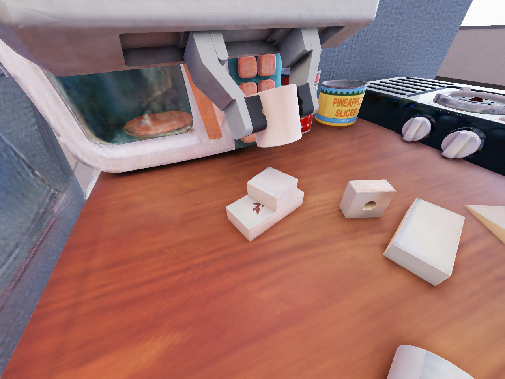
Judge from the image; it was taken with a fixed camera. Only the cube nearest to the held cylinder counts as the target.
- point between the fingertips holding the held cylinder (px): (279, 127)
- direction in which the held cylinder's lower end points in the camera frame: [0.22, 0.89, 0.40]
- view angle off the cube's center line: 52.4°
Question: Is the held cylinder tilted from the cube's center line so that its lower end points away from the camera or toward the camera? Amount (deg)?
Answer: 14.3° toward
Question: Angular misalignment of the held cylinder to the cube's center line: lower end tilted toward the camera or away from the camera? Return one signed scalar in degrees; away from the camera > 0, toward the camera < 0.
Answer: -14.3
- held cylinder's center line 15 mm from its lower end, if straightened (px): (280, 117)
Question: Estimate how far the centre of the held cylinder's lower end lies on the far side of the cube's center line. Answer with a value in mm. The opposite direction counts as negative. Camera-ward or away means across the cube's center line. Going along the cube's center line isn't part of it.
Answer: -4
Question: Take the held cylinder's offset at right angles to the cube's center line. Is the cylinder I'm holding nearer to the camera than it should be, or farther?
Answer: It's nearer than it should be.
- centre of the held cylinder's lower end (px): (279, 140)
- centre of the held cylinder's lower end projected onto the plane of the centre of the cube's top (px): (276, 183)
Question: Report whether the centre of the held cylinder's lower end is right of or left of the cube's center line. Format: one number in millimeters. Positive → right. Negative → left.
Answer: +3
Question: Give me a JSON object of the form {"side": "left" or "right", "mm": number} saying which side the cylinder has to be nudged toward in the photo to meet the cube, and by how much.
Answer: {"side": "left", "mm": 3}
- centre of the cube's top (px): (272, 180)
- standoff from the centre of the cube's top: 36 mm
